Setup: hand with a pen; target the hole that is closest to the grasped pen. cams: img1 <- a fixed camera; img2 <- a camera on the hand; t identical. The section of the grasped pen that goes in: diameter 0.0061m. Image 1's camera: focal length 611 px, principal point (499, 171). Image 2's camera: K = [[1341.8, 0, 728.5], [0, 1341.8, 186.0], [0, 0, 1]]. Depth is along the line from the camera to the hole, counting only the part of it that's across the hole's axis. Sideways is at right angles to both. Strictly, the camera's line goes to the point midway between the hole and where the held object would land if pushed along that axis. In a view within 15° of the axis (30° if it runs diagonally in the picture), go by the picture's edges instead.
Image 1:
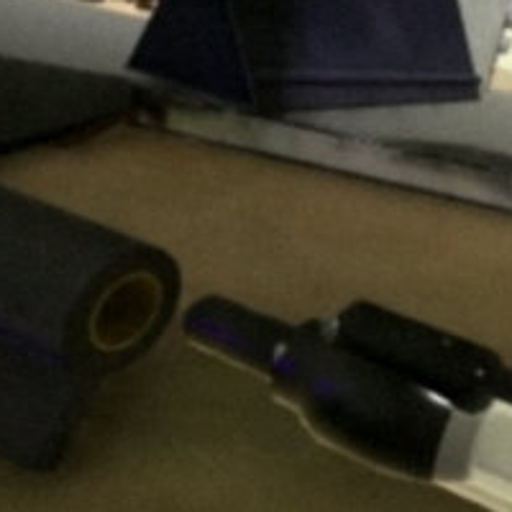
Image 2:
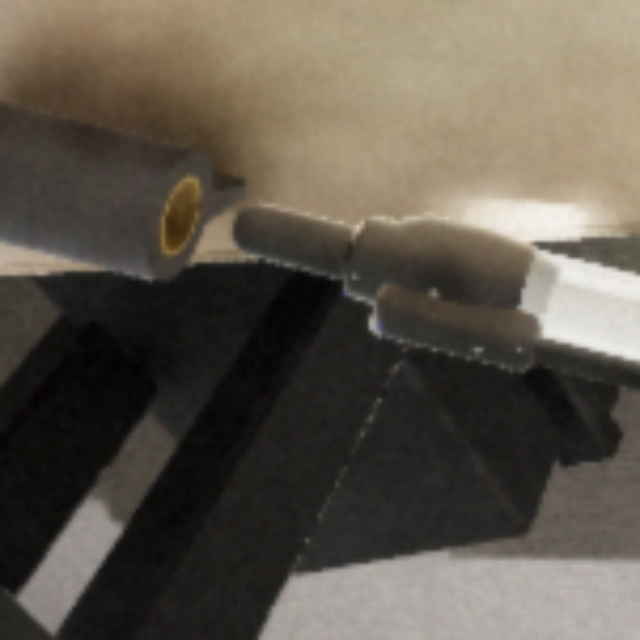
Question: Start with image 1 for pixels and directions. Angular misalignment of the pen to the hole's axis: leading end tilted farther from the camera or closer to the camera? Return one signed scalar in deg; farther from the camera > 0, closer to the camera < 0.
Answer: 0.0

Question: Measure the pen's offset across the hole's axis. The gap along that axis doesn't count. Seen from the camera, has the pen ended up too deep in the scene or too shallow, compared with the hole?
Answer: Too deep

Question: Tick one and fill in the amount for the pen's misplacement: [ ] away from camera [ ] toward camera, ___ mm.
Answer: Away from camera, 0.8 mm

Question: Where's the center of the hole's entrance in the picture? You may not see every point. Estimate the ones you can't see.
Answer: (127, 311)

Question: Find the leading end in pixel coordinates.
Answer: (196, 314)

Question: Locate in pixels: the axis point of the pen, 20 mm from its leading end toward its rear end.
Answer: (346, 380)

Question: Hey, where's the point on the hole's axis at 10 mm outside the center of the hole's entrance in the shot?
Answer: (197, 341)

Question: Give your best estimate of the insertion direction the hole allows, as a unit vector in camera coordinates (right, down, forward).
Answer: [-0.92, -0.28, 0.26]

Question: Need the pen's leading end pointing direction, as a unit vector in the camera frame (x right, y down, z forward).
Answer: [-0.92, -0.28, 0.27]

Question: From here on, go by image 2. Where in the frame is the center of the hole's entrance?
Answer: (181, 216)

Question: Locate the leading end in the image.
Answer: (239, 225)

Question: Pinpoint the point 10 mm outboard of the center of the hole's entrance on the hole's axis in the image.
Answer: (267, 237)

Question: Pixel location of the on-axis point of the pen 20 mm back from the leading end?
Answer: (414, 269)

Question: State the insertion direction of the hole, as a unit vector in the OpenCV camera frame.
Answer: [-0.97, -0.24, 0.01]

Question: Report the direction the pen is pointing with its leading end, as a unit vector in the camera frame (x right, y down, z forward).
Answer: [-0.97, -0.24, 0.01]

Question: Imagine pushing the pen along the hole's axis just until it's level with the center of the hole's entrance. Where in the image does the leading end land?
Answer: (173, 208)

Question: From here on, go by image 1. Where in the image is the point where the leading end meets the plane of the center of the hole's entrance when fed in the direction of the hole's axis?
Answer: (145, 292)
